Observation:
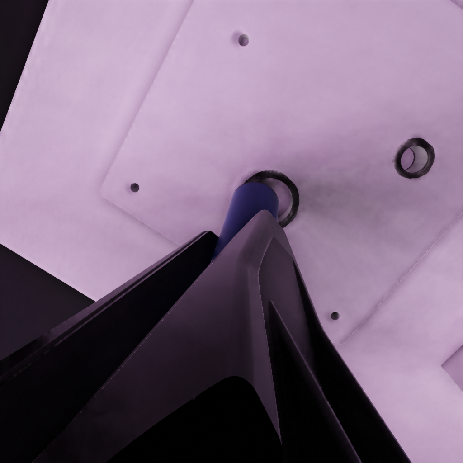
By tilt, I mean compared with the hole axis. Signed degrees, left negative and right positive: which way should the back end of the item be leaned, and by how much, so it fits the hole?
+4°
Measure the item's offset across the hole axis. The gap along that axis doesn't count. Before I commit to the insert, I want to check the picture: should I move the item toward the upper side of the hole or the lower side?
Move it toward the lower side in the picture.
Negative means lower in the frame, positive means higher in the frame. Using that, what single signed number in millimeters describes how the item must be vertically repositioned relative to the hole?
-1 mm
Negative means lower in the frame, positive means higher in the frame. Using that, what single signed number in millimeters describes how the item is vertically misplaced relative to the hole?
+1 mm
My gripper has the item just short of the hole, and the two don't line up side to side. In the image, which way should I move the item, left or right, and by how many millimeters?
Right, 5 mm
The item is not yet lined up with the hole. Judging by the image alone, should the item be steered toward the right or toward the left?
Toward the right
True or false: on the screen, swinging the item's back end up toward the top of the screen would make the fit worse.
False
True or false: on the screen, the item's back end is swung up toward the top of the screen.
False
